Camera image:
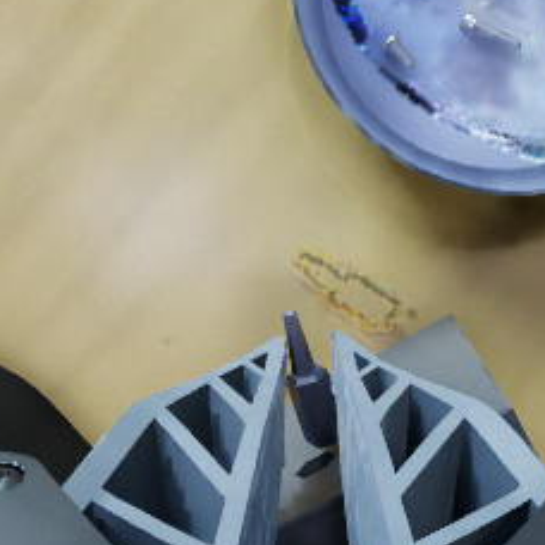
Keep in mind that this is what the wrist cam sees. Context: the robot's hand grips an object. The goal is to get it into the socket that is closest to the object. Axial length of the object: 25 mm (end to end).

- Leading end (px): [327, 438]
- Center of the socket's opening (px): [315, 464]
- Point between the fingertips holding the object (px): [310, 380]
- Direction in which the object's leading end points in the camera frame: [0.28, 0.91, 0.31]
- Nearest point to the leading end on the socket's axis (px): [308, 453]
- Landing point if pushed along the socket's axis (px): [334, 450]
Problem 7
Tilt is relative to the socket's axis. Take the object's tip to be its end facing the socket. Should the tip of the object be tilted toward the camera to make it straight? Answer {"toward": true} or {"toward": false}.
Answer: {"toward": true}
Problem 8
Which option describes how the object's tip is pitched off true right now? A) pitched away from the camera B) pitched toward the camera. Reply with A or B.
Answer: A
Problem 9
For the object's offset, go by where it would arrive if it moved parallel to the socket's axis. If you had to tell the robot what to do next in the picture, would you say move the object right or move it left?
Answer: I'd say move it left.
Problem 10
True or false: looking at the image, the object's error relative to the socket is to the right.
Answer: True
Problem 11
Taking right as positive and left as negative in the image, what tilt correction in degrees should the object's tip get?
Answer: 11°
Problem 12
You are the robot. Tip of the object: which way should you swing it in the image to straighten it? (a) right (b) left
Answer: a
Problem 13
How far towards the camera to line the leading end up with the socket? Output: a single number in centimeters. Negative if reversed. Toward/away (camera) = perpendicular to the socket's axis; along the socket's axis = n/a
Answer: +0.1
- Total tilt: 19°
